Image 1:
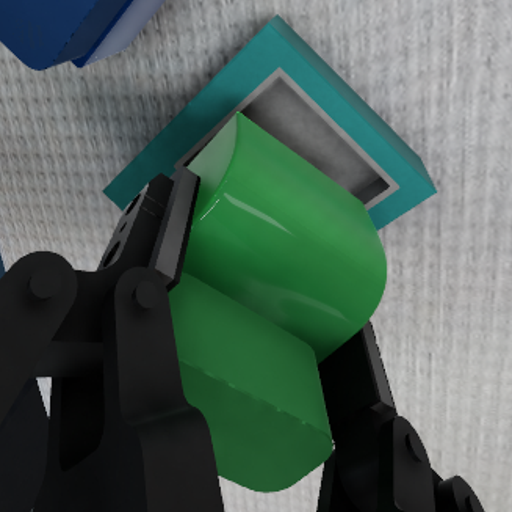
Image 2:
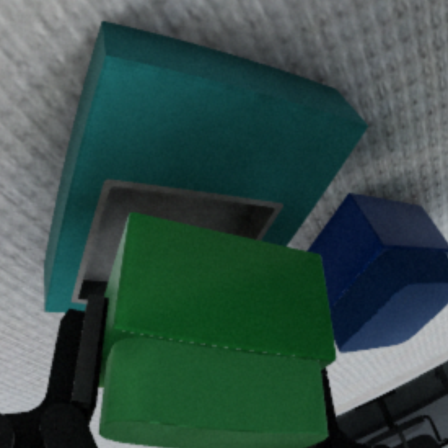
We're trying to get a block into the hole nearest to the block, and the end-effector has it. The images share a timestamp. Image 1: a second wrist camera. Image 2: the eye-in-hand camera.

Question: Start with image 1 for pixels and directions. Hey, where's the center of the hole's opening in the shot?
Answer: (279, 176)
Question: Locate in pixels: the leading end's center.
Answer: (248, 215)
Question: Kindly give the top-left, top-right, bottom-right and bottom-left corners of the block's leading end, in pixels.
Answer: (237, 109), (364, 203), (258, 302), (132, 227)
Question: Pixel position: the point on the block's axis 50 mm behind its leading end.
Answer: (257, 356)
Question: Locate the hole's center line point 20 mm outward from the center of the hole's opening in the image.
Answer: (272, 204)
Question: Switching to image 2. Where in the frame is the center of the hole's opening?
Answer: (171, 256)
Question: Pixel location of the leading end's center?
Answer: (200, 287)
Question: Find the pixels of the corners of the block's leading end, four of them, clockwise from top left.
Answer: (130, 210), (322, 254), (246, 336), (99, 310)
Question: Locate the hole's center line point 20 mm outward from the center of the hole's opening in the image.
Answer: (181, 298)
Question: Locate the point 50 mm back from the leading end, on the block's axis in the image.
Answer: (197, 425)
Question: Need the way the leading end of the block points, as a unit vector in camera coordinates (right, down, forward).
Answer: [0.00, -0.73, 0.68]
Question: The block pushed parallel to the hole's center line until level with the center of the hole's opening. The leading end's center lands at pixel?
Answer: (186, 241)
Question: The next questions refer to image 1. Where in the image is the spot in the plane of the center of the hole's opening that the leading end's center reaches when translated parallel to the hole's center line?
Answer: (258, 183)
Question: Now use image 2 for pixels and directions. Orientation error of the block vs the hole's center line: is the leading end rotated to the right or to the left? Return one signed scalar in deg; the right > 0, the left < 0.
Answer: 14
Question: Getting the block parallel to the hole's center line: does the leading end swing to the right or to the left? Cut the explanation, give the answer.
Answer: Left
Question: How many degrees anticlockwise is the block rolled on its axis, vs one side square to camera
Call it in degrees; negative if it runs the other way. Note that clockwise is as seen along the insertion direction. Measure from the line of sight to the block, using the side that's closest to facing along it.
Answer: -18
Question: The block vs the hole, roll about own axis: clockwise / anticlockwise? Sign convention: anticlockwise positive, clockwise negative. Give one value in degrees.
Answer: 4
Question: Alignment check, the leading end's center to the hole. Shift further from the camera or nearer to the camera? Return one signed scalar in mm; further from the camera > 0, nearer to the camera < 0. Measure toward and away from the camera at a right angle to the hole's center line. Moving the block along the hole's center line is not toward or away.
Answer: 6.9
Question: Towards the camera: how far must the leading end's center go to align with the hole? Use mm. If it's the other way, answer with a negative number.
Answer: -6.9
